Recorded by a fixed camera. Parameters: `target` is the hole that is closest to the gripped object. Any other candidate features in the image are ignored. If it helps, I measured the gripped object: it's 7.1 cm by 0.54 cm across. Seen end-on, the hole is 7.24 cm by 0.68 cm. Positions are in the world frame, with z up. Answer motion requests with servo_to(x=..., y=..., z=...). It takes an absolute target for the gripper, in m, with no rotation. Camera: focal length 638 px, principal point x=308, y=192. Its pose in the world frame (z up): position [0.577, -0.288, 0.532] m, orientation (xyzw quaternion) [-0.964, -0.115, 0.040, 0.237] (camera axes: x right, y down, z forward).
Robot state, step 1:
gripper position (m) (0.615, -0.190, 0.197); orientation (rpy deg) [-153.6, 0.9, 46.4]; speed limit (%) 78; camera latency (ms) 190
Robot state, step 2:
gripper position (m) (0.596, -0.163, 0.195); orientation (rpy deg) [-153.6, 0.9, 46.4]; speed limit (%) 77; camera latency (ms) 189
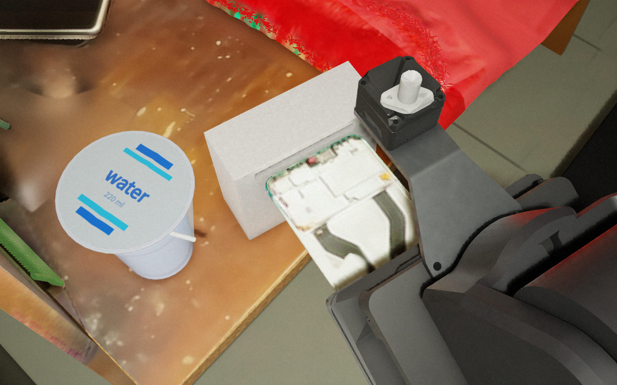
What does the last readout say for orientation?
[-153.6, 0.9, 46.4]
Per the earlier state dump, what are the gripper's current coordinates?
(0.596, -0.163, 0.195)
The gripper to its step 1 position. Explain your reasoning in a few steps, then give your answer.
Now at (0.596, -0.163, 0.195)
Move by (0.019, -0.027, 0.002)
x: 0.596 + 0.019 = 0.615
y: -0.163 - 0.027 = -0.190
z: 0.195 + 0.002 = 0.197
Final answer: servo_to(x=0.615, y=-0.190, z=0.197)
